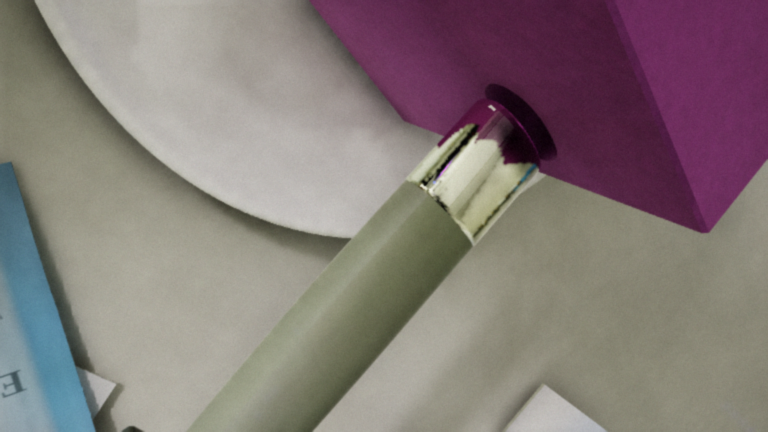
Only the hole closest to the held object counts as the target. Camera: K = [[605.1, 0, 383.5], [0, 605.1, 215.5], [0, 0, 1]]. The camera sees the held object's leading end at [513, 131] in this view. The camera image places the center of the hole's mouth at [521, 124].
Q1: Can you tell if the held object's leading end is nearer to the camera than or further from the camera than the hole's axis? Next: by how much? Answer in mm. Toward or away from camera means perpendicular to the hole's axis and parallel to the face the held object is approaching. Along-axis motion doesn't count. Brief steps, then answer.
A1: Leading end at [513, 131], hole at [521, 124]
Gap along the axis ≈ 2.4 mm
Pushed straight in, it lands at [523, 120]
Its miss has a component of 4.4 px nearer to the camera
Scale that way ≈ 2.51 px/mm
Offset = 4.4 / 2.51 = 1.8 mm
So: nearer, 1.8 mm

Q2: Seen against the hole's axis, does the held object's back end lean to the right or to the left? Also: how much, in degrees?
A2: left, 1°

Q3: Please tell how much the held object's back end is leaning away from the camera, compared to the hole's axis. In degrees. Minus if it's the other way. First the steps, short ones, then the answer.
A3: Leading end at [513, 131]
50 mm back along its center line: [285, 385]
If it were straight, that would be at [288, 390]
The difference has a component of 1.2 px further from the camera
At about 1.4 px/mm, that's 1.2 / 1.4 = 0.9 mm
Its back end leans asin(0.9 / 50) = 1° that way, so its leading end points nearer to the camera
So: 1
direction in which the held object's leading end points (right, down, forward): [0.67, -0.74, 0.10]
